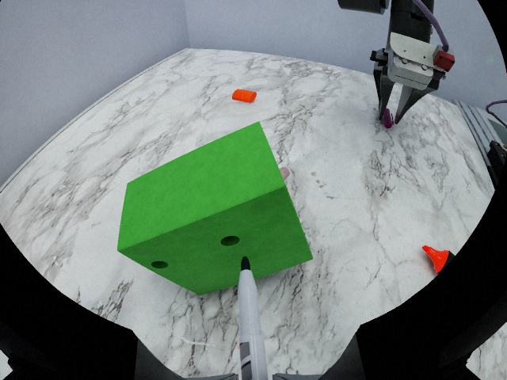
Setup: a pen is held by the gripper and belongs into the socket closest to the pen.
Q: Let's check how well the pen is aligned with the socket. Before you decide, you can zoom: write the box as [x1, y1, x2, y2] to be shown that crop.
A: [190, 220, 290, 320]
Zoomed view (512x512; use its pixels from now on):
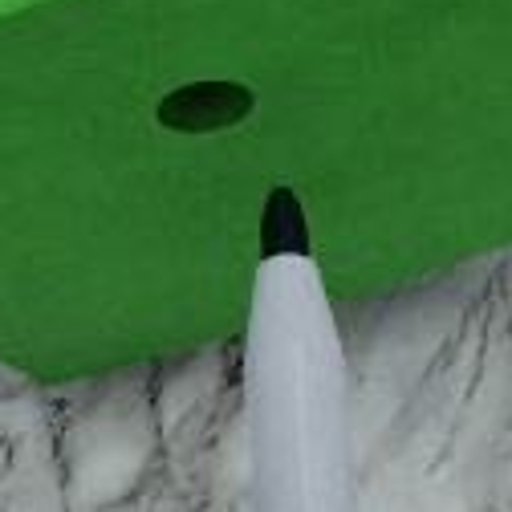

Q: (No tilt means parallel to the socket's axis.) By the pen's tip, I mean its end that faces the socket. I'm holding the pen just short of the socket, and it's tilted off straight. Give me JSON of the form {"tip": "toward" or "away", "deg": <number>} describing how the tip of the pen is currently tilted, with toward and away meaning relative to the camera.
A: {"tip": "away", "deg": 4}

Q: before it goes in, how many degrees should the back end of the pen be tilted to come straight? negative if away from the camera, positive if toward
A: -4°

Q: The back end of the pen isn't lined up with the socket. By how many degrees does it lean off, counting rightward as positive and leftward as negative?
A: -7°

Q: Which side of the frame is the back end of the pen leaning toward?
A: Left

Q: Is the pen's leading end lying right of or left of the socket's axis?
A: right

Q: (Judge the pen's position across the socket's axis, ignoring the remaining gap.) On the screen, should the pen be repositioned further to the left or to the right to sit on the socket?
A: It should be repositioned further to the left.

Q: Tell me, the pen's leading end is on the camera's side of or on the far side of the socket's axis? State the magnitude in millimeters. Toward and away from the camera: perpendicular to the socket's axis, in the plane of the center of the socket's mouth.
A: 2 mm to the far side

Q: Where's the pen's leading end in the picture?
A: (280, 186)

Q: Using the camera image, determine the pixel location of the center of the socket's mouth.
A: (205, 107)

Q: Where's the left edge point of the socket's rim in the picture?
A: (156, 116)

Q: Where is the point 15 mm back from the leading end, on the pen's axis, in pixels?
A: (291, 327)

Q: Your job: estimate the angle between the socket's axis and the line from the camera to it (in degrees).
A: 60

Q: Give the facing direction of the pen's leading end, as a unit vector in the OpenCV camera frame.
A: [-0.08, -0.69, 0.71]

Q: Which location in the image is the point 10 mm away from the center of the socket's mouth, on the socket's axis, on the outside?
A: (221, 196)

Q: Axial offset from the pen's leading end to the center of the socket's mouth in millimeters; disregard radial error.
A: 9 mm

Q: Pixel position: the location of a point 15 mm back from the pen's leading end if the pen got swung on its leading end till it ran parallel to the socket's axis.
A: (311, 329)

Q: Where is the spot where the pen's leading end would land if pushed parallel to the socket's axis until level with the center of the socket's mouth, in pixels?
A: (263, 105)

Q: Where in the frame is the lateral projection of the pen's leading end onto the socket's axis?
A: (220, 189)

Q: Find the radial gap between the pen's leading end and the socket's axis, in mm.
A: 6
